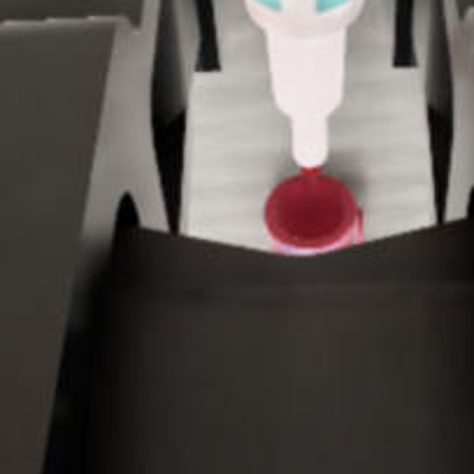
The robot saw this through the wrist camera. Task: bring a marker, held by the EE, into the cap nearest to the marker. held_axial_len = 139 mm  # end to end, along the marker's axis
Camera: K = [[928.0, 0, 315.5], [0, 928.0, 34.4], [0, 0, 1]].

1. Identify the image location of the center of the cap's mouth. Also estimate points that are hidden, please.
(310,209)

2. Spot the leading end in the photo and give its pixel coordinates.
(311,173)

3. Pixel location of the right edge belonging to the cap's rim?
(345,207)

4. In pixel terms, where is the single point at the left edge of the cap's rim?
(275,211)

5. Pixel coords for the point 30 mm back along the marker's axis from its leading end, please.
(305,38)

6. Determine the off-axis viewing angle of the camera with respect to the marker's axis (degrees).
38 deg

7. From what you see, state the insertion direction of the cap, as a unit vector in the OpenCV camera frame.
[0.03, 0.73, 0.68]

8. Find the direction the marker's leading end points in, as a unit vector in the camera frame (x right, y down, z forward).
[0.02, 0.73, 0.69]

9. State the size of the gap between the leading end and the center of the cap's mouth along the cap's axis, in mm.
7.2 mm

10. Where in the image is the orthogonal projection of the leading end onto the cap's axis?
(309,181)

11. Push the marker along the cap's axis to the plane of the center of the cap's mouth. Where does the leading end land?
(312,200)

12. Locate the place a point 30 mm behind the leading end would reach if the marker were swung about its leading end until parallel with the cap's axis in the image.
(304,38)

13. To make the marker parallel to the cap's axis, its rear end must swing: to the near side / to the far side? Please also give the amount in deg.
0 deg

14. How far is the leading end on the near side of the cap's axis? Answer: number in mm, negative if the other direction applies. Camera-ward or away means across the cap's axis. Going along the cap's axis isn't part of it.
-1.7

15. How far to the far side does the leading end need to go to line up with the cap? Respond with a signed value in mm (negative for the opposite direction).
-1.7

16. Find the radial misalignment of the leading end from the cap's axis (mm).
1.7 mm
